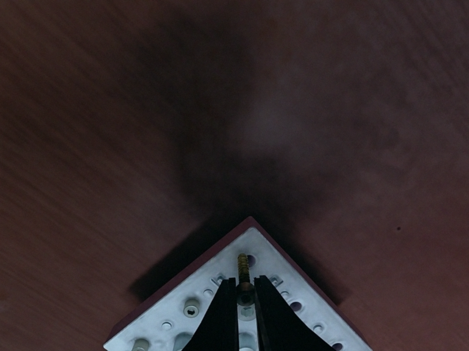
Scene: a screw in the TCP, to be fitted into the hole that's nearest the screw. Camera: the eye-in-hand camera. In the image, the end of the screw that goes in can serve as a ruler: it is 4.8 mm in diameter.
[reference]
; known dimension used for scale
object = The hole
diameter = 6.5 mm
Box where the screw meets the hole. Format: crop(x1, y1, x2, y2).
crop(180, 210, 290, 320)
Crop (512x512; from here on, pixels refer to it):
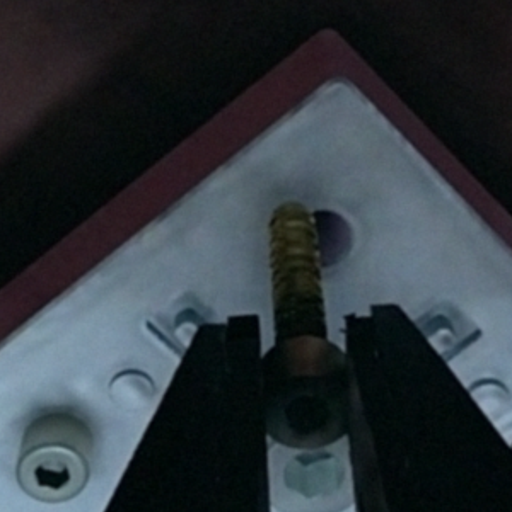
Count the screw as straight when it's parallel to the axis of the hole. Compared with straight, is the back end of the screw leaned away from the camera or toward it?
Away from the camera
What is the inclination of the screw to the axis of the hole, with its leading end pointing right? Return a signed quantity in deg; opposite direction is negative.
1
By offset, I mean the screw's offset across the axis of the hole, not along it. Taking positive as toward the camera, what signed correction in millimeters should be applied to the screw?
-4.8 mm
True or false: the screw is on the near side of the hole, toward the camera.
True
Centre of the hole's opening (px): (321, 238)
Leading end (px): (290, 214)
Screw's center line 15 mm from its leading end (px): (299, 325)
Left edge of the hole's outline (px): (290, 242)
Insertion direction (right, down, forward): [-0.03, -0.27, 0.96]
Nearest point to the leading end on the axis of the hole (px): (322, 249)
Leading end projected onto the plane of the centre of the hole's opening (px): (289, 204)
